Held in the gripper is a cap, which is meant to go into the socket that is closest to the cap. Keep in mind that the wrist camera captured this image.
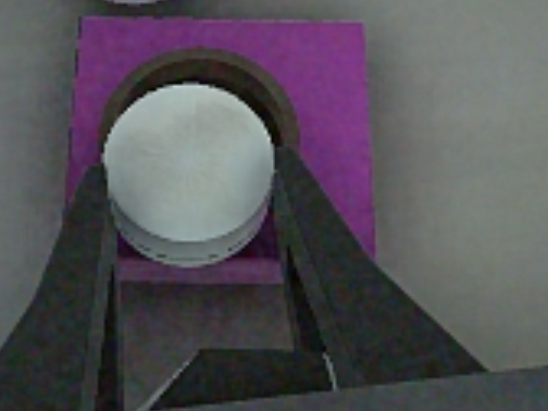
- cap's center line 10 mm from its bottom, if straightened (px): (187, 163)
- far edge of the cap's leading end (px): (187, 110)
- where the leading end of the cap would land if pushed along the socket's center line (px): (189, 196)
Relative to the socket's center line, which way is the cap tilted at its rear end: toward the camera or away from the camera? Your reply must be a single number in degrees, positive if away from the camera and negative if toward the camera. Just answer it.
0
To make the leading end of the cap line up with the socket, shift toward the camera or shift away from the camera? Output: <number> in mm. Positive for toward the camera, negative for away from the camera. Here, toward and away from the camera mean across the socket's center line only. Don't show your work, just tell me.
-11.2
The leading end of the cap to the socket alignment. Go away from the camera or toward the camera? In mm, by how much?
away, 11.2 mm
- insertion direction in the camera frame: [-0.03, 0.42, 0.91]
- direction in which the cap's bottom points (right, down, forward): [-0.06, 0.42, 0.91]
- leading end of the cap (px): (188, 185)
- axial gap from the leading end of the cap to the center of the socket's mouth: 5.2 mm
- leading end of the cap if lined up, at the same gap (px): (199, 123)
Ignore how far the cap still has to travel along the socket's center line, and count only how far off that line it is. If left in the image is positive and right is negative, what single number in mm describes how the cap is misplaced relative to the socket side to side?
+2.1 mm
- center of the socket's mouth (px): (199, 135)
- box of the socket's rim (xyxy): [112, 58, 286, 218]
